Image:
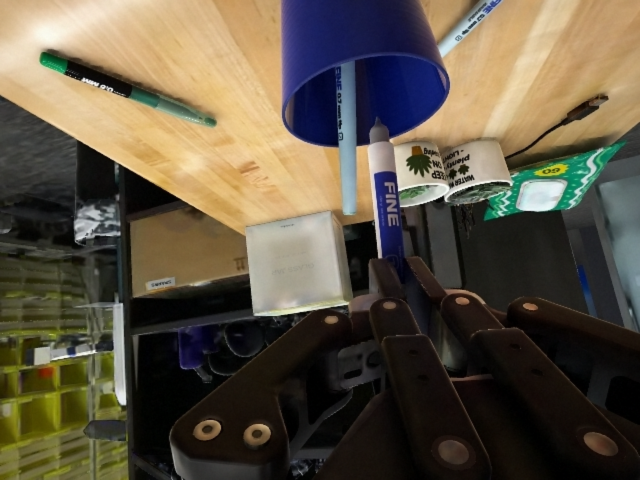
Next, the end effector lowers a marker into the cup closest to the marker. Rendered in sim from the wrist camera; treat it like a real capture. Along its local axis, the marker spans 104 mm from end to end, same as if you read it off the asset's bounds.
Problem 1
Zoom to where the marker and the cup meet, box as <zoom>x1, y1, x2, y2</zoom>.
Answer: <zoom>220, 0, 600, 380</zoom>
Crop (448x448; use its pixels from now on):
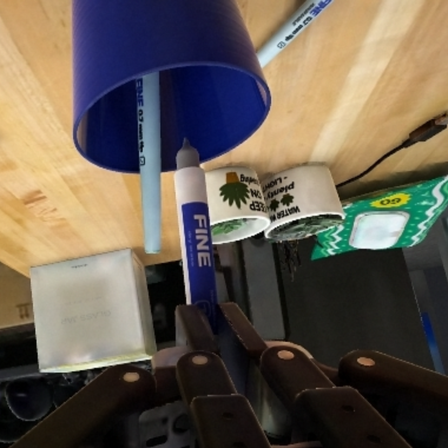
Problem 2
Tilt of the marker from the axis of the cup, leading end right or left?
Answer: Right
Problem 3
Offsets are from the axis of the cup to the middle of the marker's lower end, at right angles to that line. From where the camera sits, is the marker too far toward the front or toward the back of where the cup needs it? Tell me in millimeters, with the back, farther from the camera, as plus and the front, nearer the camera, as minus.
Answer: -11.8 mm
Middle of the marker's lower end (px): [185, 137]
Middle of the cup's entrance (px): [170, 129]
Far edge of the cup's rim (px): [178, 168]
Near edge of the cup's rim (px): [158, 71]
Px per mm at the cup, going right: 2.4
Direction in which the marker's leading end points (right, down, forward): [-0.06, -0.98, 0.21]
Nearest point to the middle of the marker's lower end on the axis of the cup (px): [175, 154]
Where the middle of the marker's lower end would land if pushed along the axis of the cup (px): [180, 111]
